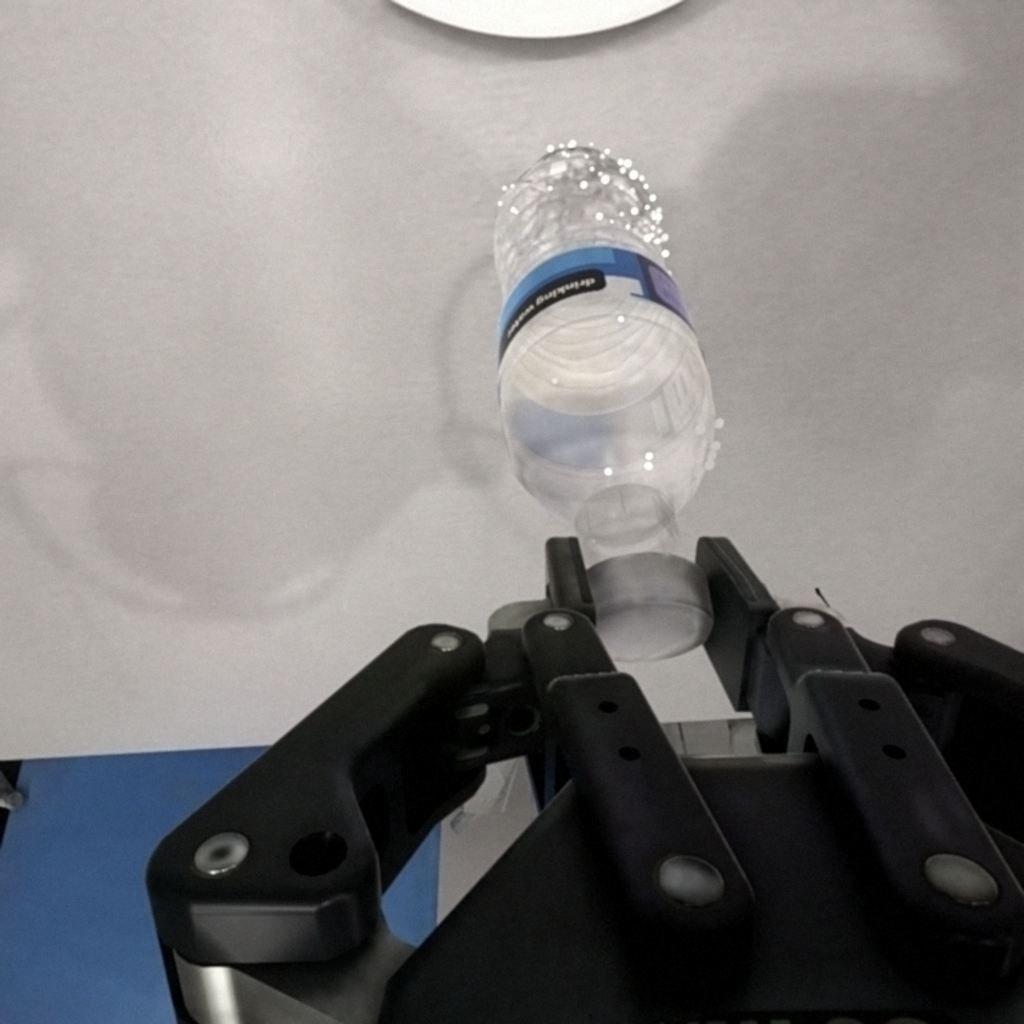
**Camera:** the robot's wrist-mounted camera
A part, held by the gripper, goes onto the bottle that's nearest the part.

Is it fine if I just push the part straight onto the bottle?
Not yet. Swing the part's tail end 2.4° to the right and 10.7° nearer to the camera, pivoting on its leading end. Move the part 4.5 mm further from the camera. Then guide it straight on.
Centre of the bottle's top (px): [629, 547]
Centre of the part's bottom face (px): [638, 586]
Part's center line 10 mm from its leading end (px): [643, 627]
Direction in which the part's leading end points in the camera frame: [-0.02, -0.81, 0.58]
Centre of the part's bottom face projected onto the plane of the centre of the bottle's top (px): [628, 534]
